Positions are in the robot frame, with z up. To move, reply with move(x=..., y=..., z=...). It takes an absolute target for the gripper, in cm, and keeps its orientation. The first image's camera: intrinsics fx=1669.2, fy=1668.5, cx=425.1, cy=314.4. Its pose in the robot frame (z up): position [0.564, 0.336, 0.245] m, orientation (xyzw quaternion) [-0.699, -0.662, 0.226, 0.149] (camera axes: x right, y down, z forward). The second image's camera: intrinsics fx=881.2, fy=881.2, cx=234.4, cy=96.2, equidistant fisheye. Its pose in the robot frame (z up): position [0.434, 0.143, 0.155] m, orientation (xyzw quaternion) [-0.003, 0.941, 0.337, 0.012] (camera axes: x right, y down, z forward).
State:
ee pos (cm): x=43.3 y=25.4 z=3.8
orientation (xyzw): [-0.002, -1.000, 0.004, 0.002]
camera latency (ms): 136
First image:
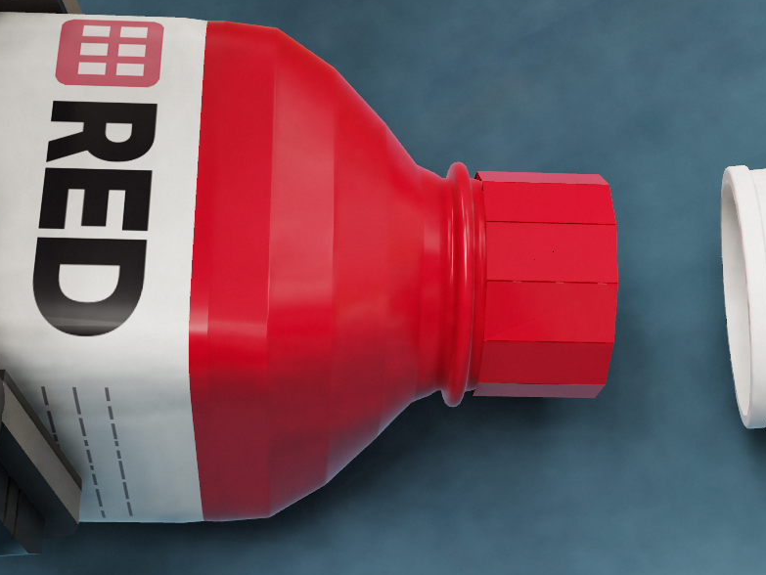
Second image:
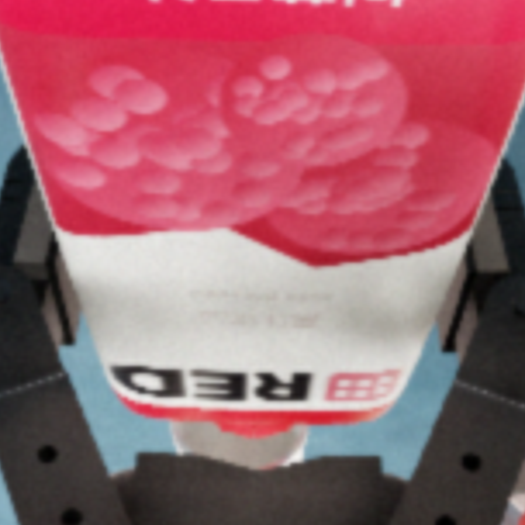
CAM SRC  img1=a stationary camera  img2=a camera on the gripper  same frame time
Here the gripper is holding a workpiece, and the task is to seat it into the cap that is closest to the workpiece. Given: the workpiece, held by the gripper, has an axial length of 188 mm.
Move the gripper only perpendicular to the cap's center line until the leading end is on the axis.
move(x=43.7, y=25.4, z=3.8)
